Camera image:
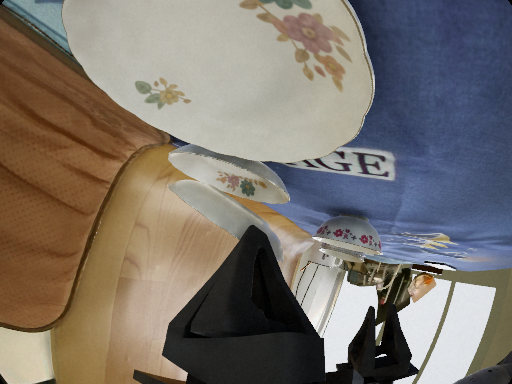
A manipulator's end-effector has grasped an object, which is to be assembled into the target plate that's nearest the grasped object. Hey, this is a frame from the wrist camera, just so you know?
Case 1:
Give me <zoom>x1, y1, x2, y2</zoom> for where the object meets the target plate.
<zoom>160, 70, 420, 330</zoom>
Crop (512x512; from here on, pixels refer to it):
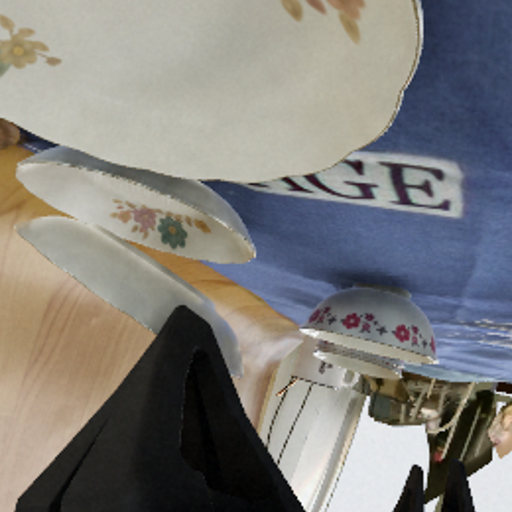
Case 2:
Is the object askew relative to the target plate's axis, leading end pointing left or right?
right
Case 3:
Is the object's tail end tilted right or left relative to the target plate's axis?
left
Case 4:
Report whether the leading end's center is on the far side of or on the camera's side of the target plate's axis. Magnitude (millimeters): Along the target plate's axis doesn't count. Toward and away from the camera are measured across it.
Can't tell exactly from this view: probably between 12.0 mm to the camera's side and 6.0 mm to the far side. I'd look again from closer, or from another side.
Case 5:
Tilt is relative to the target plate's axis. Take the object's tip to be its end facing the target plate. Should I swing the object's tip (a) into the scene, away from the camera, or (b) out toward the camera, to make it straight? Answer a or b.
a
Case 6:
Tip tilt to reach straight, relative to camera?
4° away from the camera.
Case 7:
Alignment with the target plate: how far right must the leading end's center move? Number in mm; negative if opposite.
-15.2
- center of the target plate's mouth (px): [132, 219]
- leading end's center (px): [153, 264]
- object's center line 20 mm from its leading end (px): [127, 304]
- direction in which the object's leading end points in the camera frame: [0.54, -0.82, 0.15]
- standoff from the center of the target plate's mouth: 17.2 mm
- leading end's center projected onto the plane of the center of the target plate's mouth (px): [166, 227]
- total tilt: 15°
